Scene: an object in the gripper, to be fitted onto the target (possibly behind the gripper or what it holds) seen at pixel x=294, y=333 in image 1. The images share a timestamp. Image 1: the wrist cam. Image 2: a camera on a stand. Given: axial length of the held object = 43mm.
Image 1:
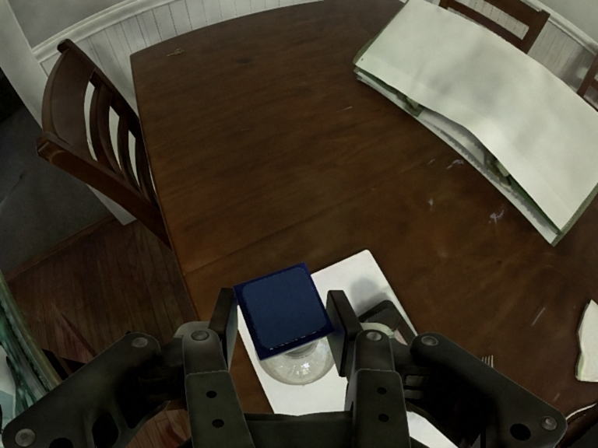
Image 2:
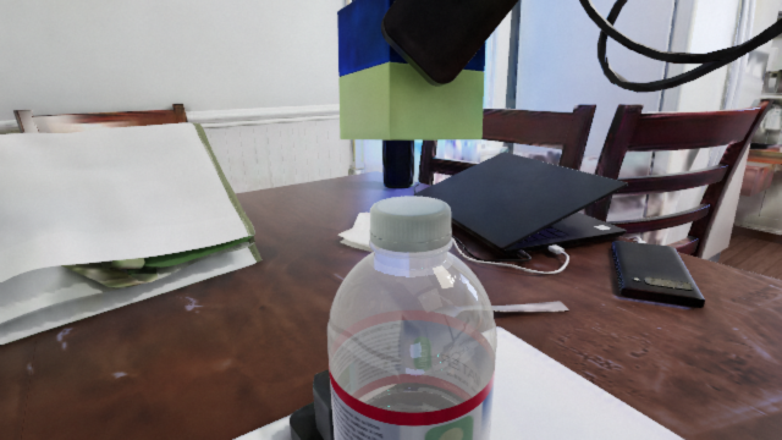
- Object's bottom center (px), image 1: (279,323)
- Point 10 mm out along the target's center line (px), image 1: (294,331)
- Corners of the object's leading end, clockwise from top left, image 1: (239,305), (296,285), (319,340), (261,362)
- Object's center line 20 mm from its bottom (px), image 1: (281,316)
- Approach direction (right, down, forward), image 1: [0.01, 0.49, 0.87]
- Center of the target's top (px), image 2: (410,205)
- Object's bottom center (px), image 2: (408,139)
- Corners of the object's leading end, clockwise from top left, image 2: (339,139), (421,139), (482,139), (388,140)
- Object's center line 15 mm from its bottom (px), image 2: (408,88)
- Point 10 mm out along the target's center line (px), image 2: (410,176)
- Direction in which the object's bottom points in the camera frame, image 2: [0.00, 0.98, 0.19]
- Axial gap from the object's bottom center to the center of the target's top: 23.2 mm
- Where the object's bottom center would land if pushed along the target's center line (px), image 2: (408,211)
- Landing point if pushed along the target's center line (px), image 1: (282,330)
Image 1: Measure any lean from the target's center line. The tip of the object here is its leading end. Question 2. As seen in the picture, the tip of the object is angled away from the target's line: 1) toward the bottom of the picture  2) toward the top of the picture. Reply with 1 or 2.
2
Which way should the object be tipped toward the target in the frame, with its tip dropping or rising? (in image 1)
dropping
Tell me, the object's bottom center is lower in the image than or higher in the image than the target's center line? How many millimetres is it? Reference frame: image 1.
2.0 mm higher
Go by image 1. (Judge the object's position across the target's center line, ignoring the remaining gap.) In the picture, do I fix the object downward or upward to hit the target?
Fix it downward in the picture.
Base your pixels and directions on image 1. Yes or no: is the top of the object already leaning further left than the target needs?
no
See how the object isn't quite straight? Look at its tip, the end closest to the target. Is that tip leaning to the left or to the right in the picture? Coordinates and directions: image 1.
Left
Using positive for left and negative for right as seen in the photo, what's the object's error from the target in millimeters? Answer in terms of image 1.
+7.5 mm
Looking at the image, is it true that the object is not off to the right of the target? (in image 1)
Yes
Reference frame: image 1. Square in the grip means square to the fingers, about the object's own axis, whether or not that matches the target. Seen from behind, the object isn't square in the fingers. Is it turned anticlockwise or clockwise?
anticlockwise
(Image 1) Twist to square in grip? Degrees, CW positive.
+21°
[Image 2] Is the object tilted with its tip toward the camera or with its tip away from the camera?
It's tilted 7° with its tip toward the camera.
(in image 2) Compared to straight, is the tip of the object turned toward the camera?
Yes
